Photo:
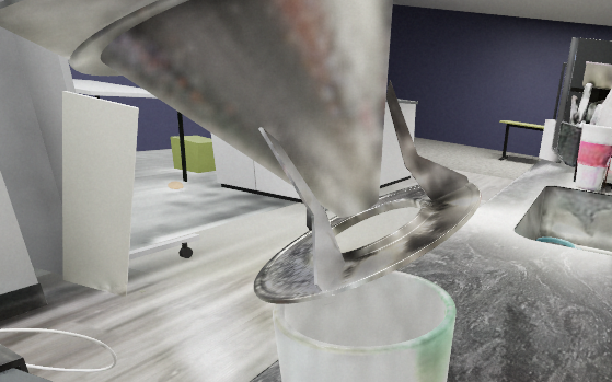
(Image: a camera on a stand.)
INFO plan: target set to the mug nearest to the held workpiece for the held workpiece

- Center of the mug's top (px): [370, 301]
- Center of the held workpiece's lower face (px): [371, 232]
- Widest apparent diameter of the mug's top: 182 px
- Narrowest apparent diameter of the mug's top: 83 px
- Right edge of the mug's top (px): [455, 301]
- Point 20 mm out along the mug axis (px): [370, 262]
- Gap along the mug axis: 34.3 mm
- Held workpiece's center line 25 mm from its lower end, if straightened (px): [372, 174]
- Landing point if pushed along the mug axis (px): [370, 303]
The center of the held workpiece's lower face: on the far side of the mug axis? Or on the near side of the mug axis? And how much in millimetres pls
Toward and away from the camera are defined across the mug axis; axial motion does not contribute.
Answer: 1.4 mm to the near side
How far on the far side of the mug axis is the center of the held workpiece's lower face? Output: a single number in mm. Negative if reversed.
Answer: -1.4
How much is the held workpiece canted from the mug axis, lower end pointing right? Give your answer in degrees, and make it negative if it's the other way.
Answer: 26
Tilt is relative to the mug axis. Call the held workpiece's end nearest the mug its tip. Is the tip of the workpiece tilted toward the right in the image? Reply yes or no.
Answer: yes
